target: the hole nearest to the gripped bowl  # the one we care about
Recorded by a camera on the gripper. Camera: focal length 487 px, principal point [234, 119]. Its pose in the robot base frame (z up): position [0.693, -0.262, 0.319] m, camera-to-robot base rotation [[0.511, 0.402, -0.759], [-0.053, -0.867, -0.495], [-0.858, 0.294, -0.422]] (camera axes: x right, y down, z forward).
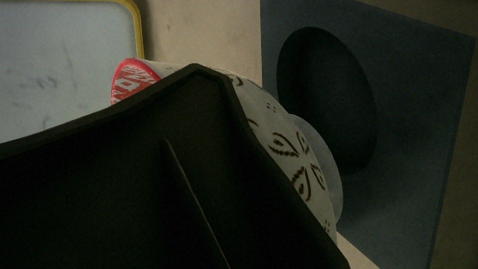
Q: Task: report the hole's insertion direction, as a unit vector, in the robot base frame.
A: [0.00, 0.00, -1.00]
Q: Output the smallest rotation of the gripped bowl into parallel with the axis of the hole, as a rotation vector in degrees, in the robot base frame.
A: [1, 0, 0]
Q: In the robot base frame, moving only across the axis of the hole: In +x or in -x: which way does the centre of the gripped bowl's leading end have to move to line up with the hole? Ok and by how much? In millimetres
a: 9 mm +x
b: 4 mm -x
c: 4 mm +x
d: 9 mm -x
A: b
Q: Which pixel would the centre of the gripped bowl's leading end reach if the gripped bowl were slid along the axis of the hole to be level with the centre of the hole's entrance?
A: [325, 161]
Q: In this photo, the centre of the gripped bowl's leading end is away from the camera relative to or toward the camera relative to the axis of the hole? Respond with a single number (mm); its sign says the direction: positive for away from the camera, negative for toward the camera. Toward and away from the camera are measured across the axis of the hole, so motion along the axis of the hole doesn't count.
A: +13
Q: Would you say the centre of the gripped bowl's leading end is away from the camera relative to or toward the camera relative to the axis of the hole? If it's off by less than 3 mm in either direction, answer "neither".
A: away
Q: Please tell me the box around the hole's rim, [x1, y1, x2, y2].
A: [276, 26, 377, 176]
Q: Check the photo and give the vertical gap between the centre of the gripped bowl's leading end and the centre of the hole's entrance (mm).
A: 11 mm
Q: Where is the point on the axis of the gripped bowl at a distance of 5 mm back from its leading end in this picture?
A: [293, 175]
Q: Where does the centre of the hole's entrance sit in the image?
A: [320, 103]
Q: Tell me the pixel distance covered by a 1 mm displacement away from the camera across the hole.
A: 1.5
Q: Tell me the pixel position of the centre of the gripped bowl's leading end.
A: [303, 171]
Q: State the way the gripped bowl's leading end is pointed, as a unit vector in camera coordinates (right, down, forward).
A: [0.86, -0.28, 0.42]
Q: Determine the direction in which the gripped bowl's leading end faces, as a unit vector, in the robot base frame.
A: [0.01, -0.01, -1.00]
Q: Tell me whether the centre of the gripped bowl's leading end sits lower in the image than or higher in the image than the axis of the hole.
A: lower
